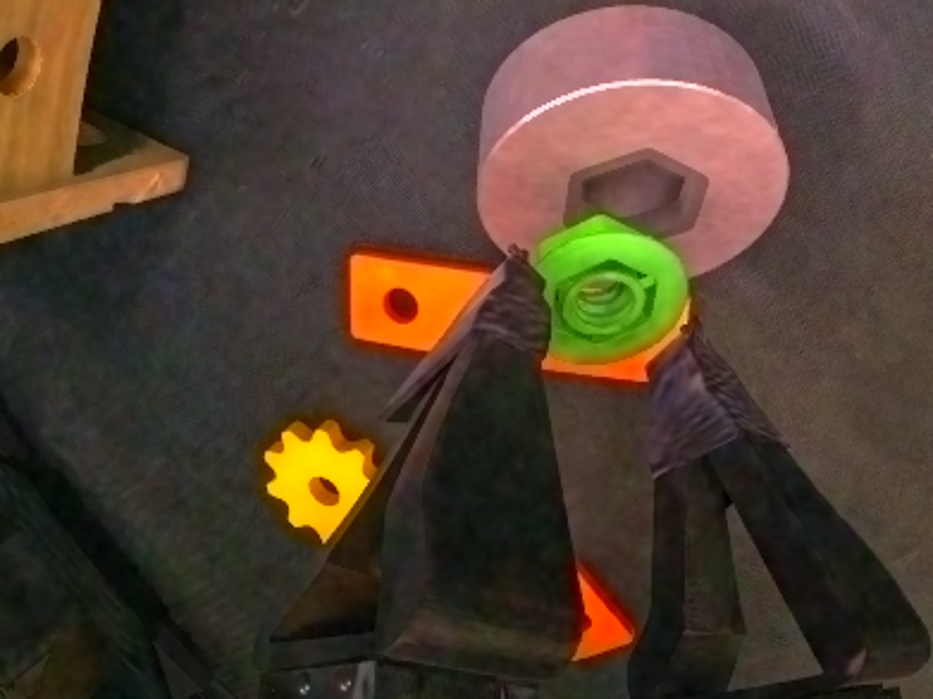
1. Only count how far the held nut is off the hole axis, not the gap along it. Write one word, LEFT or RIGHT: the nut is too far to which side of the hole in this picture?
LEFT
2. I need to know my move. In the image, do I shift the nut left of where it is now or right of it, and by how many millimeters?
Right of it, 10.3 mm
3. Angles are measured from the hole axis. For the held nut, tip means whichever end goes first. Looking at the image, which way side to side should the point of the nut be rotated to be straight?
Right
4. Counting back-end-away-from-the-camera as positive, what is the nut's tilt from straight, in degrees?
-15 degrees
